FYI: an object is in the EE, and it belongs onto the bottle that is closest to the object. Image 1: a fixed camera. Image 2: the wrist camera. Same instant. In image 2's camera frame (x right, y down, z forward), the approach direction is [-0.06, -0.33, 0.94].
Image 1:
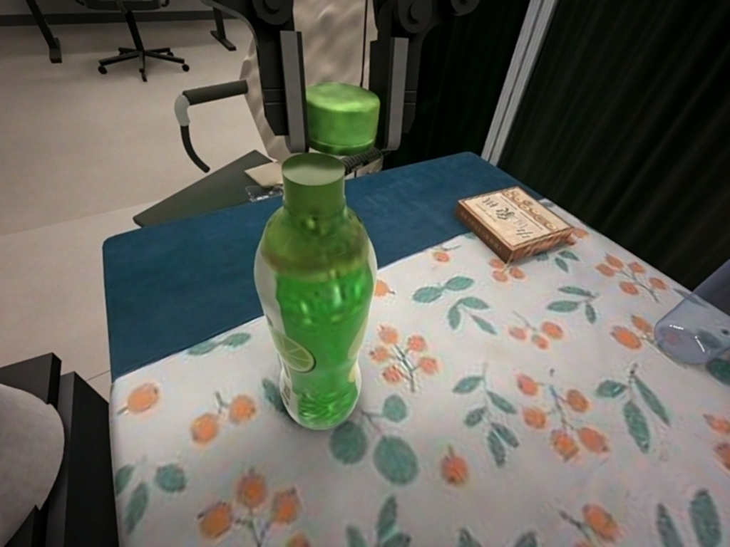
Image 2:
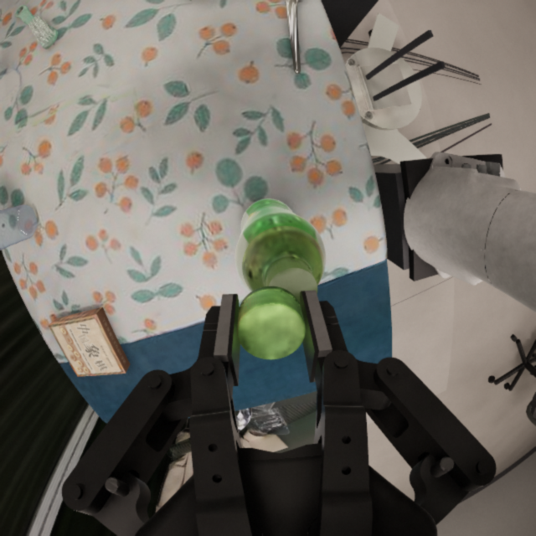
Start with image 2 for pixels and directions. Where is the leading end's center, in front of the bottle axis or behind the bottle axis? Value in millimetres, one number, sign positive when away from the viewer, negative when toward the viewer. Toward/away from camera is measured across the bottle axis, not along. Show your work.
Image 2: leading end at (270, 314), bottle at (293, 291)
Image 1: leading end at (338, 138), bottle at (313, 167)
Let g be the gap along the axis, d the offset away from image 2's camera, and s the offset to the right in image 2
s ≈ -13.4 mm
In image 2 it looks 6.8 mm out along the axis: 0.43 g + 0.9 d + 0.1 s = 6.8
In image 1 it looks 11.4 mm out along the axis: 0.87 g + 0.46 d - 0.17 s = 11.4
Solving: g = 7.6 mm, d = 5.4 mm
=> 5.4

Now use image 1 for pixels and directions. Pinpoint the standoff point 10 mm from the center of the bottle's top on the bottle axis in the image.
(312, 143)

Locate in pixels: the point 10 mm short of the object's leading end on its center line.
(340, 113)

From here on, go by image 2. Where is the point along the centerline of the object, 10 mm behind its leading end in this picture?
(270, 325)

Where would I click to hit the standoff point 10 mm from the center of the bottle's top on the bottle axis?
(296, 300)

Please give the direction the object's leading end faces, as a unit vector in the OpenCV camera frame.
[-0.02, -0.33, 0.94]

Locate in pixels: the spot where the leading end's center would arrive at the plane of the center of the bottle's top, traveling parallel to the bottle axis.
(269, 307)

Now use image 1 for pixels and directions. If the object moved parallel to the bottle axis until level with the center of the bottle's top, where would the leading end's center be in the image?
(338, 155)
